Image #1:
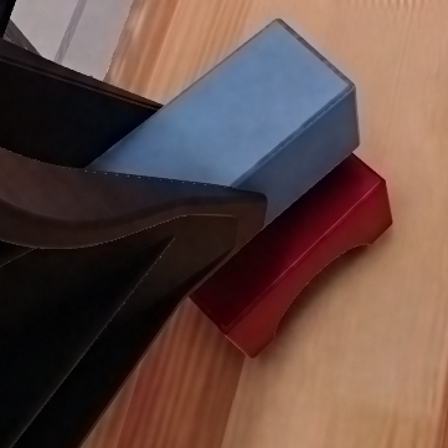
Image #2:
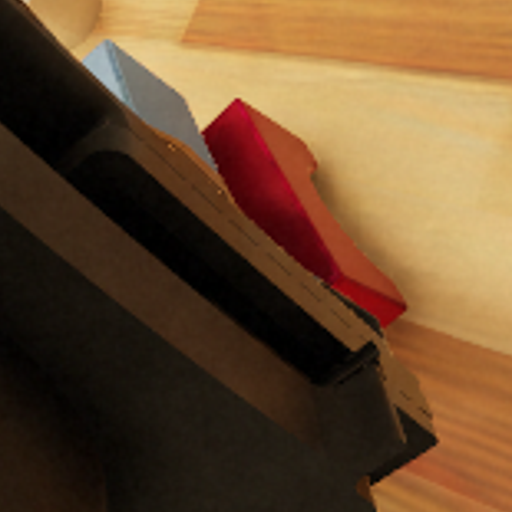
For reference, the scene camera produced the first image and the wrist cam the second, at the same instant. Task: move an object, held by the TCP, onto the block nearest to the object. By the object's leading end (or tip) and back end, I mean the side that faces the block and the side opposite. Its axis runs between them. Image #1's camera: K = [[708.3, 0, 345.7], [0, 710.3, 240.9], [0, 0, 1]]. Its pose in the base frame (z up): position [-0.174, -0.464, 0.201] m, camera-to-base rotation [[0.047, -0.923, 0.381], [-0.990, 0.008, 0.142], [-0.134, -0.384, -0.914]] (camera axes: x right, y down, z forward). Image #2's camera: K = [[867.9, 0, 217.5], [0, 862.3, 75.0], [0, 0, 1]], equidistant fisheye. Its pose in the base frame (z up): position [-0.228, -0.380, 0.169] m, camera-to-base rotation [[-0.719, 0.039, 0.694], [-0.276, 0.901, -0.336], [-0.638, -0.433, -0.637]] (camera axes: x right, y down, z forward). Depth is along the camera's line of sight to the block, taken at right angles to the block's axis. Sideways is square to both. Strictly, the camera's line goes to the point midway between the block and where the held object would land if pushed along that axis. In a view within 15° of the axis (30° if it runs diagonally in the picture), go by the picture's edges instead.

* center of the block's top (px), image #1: (271, 220)
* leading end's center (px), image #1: (242, 183)
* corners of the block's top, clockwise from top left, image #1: (155, 262), (314, 118), (388, 179), (223, 335)
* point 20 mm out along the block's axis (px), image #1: (253, 187)
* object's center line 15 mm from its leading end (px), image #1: (229, 156)
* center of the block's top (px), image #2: (237, 218)
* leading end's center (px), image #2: (177, 220)
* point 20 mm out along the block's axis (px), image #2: (177, 187)
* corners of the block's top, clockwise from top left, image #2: (154, 172), (236, 93), (343, 275), (237, 362)
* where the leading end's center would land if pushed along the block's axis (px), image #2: (215, 238)
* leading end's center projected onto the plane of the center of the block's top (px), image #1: (254, 205)
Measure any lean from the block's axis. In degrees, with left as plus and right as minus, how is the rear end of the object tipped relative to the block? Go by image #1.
-2.5°
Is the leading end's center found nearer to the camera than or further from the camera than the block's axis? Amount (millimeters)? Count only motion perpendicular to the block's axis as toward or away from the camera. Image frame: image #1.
7 mm further
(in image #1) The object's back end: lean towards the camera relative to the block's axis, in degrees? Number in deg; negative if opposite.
+3.2
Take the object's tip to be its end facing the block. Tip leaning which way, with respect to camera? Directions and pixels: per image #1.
Away from the camera.
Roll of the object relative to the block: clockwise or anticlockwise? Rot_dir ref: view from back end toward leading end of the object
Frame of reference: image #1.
clockwise
